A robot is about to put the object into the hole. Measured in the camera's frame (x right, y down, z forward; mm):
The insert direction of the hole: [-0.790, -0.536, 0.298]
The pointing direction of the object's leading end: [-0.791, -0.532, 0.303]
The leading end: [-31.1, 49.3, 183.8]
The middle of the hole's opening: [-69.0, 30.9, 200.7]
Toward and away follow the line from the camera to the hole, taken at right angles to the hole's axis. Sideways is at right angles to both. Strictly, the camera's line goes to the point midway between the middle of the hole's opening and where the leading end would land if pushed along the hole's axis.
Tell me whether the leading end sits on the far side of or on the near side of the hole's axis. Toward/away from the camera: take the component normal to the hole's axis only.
near side

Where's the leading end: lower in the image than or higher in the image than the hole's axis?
higher

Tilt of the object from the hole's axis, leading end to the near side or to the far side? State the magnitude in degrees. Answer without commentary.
0.3 degrees to the far side
